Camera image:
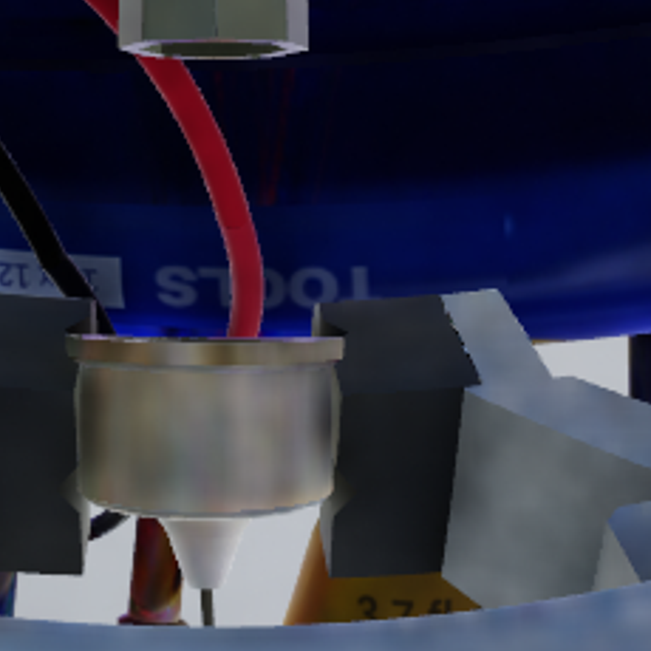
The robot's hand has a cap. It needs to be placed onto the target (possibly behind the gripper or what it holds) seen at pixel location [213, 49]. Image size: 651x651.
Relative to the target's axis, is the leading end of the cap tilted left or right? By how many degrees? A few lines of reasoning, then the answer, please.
Leading end at [204, 340]
20 mm back along its center line: [205, 595]
If it were straight, that would be at [208, 585]
The difference has a component of 3.0 px left
At about 14.31 px/mm, that's 3.0 / 14.31 = 0.2 mm
Its tail end leans asin(0.2 / 20) = 1° that way, so its leading end points right
So: right, 1 degree

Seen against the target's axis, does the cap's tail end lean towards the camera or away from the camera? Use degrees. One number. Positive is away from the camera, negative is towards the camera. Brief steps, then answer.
If it were straight, the cap would be seen about 99° from end-on
It's seen about 91° from end-on
Its tail end leans 99 - 91 = 8° towards the camera, so its leading end points away from the camera
So: -8

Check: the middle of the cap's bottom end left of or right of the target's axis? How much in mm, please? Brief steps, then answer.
Leading end at [204, 340], target at [213, 49]
Gap along the axis ≈ 21.9 mm
Pushed straight on, it lands at [203, 52]
Its miss has a component of 10.5 px left
Scale that way ≈ 13.65 px/mm
Offset = 10.5 / 13.65 = 0.8 mm
So: left, 0.8 mm

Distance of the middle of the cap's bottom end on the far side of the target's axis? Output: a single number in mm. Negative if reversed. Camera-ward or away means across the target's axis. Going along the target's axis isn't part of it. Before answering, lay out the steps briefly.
Leading end at [204, 340], target at [213, 49]
Gap along the axis ≈ 21.9 mm
Pushed straight on, it lands at [203, 52]
Its miss has a component of 2.8 px away from the camera
Scale that way ≈ 1.49 px/mm
Offset = 2.8 / 1.49 = 1.9 mm
So: 1.9
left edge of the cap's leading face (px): [67, 335]
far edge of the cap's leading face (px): [205, 337]
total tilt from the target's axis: 7 degrees
